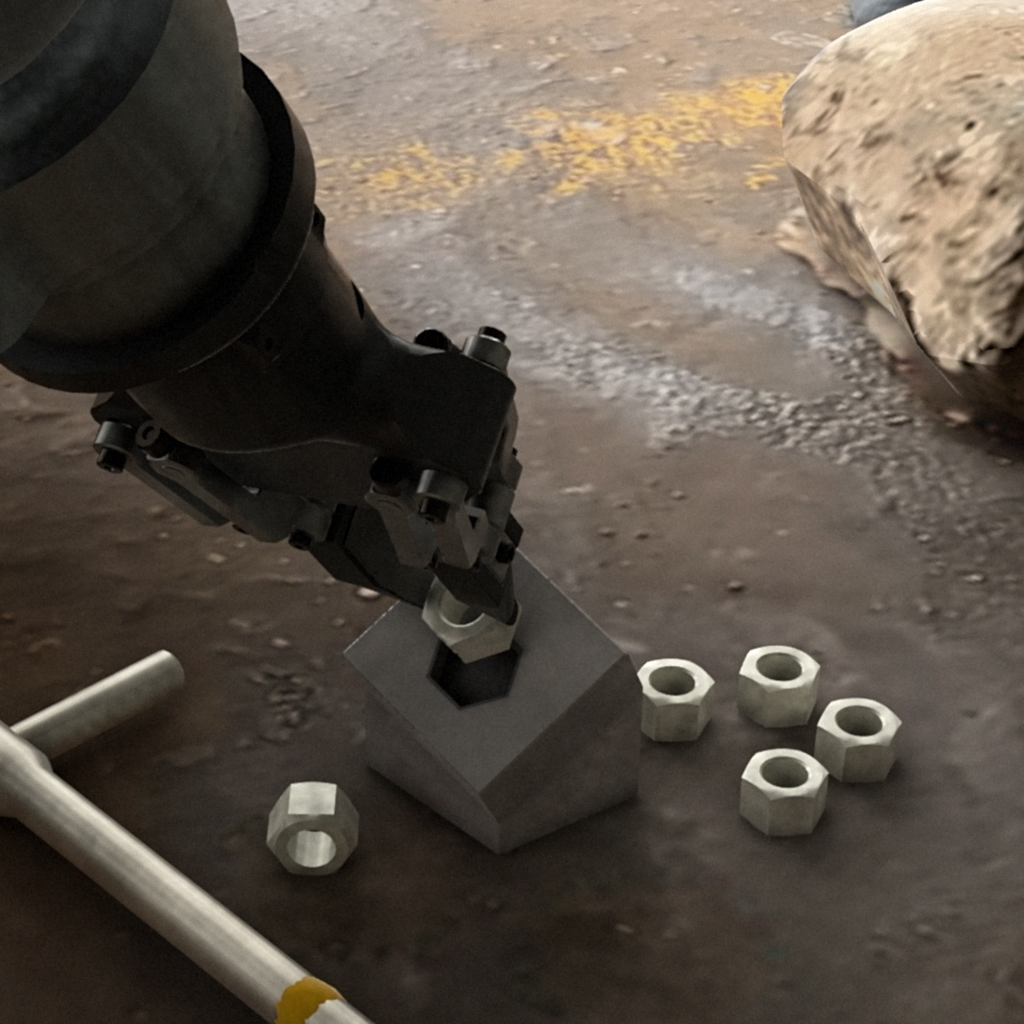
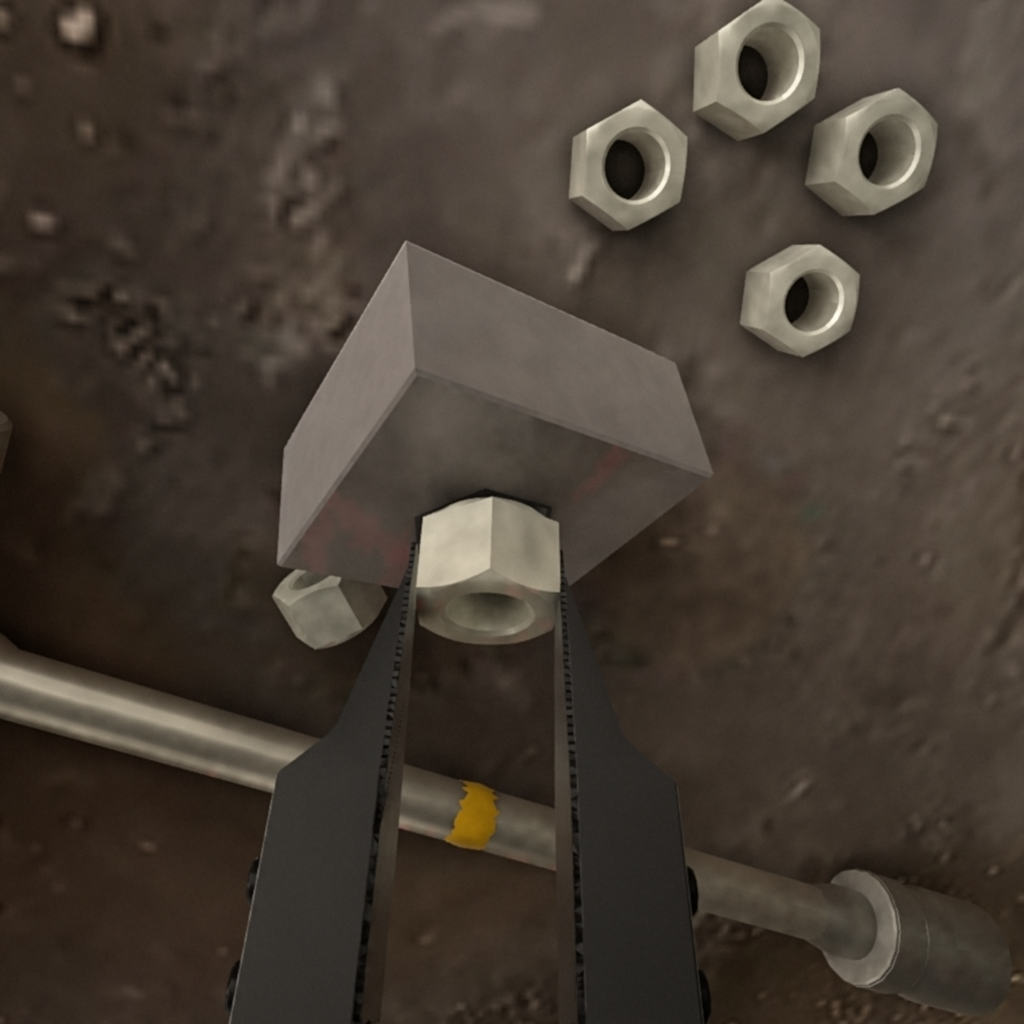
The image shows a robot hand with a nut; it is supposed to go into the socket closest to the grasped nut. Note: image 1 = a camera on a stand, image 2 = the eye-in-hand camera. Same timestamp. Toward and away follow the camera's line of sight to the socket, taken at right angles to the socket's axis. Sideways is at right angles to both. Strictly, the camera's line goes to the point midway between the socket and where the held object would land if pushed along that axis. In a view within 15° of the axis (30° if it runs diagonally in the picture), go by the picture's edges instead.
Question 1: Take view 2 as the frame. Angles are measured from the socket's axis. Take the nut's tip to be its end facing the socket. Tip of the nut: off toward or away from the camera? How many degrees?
Away, 2°

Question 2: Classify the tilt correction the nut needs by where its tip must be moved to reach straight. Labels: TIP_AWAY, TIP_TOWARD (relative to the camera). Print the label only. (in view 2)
TIP_TOWARD

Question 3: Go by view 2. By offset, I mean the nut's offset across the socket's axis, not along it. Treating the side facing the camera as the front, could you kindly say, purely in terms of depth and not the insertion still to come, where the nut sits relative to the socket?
In front of it

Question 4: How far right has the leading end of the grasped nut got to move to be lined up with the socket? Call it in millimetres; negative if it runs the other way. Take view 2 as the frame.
-1

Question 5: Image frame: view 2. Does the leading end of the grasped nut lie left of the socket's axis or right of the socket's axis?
Right
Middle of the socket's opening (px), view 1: (474, 663)
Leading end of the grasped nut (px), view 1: (481, 623)
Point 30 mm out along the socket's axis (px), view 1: (448, 621)
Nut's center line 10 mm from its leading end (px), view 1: (468, 608)
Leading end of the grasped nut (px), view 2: (490, 532)
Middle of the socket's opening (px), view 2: (483, 533)
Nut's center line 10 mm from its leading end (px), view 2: (488, 590)
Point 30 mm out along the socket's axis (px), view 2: (504, 709)
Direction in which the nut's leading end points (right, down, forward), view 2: [0.01, -0.82, 0.58]
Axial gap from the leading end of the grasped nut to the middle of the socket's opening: 6 mm
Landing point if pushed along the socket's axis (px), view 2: (486, 503)
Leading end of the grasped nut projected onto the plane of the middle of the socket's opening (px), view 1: (486, 631)
